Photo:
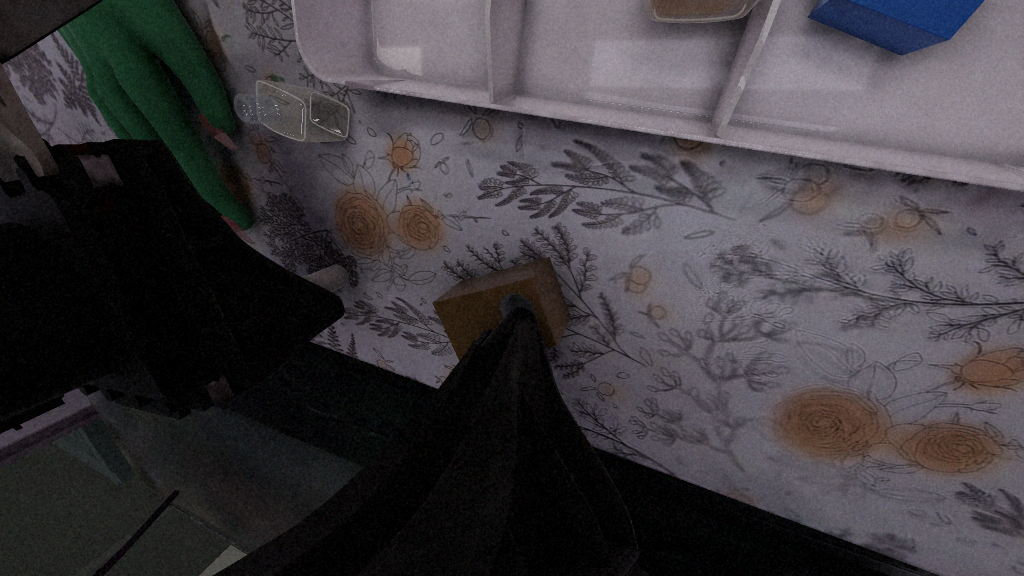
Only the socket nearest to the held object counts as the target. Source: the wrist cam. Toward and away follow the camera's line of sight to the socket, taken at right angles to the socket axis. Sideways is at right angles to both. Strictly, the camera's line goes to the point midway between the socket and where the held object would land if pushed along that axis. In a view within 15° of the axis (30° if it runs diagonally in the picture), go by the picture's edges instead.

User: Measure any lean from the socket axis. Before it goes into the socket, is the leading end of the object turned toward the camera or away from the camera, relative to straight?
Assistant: away

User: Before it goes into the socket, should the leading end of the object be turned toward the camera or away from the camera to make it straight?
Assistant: toward

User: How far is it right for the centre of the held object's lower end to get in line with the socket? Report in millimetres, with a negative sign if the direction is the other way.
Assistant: -4.9

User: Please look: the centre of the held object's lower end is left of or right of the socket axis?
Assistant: right

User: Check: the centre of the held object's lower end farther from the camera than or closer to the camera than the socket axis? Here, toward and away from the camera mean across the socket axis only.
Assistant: farther

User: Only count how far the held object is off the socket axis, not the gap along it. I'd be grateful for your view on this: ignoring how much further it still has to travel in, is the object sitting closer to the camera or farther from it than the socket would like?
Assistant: farther

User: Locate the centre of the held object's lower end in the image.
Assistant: (521, 322)

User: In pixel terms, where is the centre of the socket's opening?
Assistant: (516, 310)

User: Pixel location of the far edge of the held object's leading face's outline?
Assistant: (512, 333)

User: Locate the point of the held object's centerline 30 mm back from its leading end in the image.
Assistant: (499, 354)

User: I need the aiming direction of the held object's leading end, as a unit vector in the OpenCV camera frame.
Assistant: [0.30, -0.31, 0.90]

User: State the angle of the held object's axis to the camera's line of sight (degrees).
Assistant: 29°

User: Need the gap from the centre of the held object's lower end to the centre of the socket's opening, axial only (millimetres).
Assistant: 0.9 mm

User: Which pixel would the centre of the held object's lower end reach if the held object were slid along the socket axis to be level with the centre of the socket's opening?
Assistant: (521, 321)
